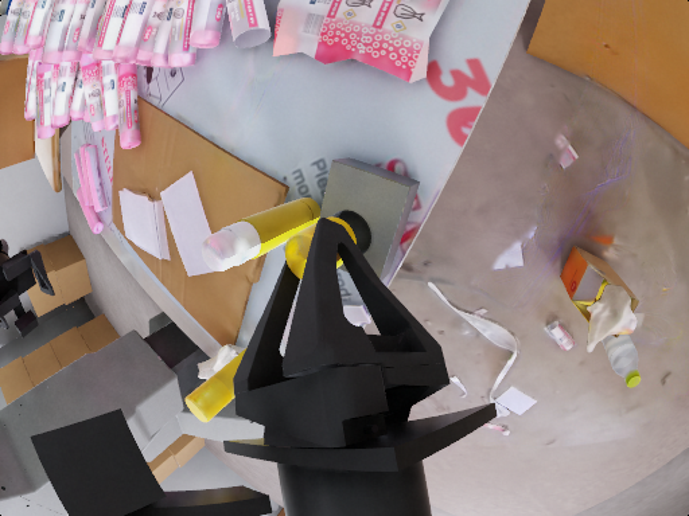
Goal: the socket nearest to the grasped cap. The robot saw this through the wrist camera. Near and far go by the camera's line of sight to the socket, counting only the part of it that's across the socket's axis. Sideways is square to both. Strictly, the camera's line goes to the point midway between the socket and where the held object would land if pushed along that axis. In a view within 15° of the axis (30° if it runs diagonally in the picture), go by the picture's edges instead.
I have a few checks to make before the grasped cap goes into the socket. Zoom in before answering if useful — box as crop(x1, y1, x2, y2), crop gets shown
crop(270, 170, 410, 310)
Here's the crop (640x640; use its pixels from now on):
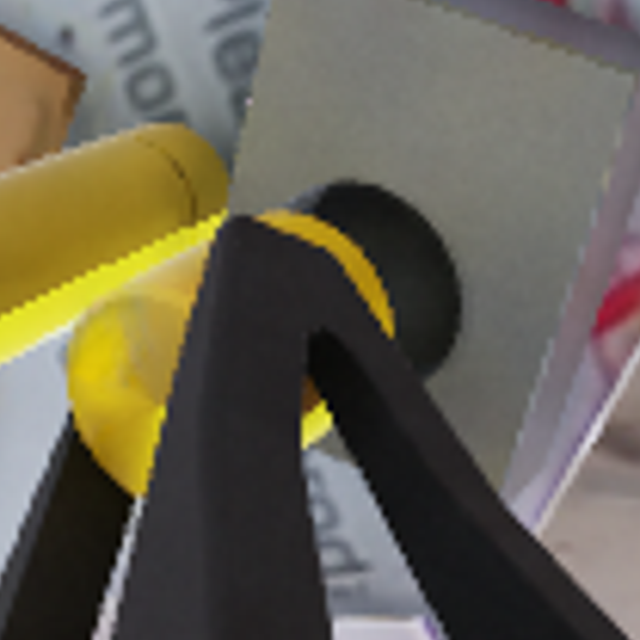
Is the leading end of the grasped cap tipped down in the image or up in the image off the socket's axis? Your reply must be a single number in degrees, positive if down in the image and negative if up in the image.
-1
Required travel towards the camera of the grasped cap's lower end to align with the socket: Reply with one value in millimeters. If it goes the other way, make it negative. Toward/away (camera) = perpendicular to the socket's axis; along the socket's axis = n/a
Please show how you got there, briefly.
Leading end at (294,316), socket at (355,292)
Gap along the axis ≈ 25.1 mm
Pushed straight in, it lands at (381,261)
Its miss has a component of 39.0 px towards the camera
Scale that way ≈ 6.33 px/mm
Offset = 39.0 / 6.33 = 6.2 mm
Answer: -6.2
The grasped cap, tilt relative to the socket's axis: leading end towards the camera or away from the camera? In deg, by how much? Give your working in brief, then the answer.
Leading end at (294,316)
20 mm back along its center line: (205,375)
If it were straight, that would be at (206,370)
The difference has a component of 3.7 px away from the camera
At about 7.3 px/mm, that's 3.7 / 7.3 = 0.5 mm
Its back end leans asin(0.5 / 20) = 1° that way, so its leading end points towards the camera
Answer: 1 deg towards
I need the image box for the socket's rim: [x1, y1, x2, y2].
[256, 181, 460, 398]
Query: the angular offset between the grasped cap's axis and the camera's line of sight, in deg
35
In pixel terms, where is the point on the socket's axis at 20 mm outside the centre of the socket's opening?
(286,337)
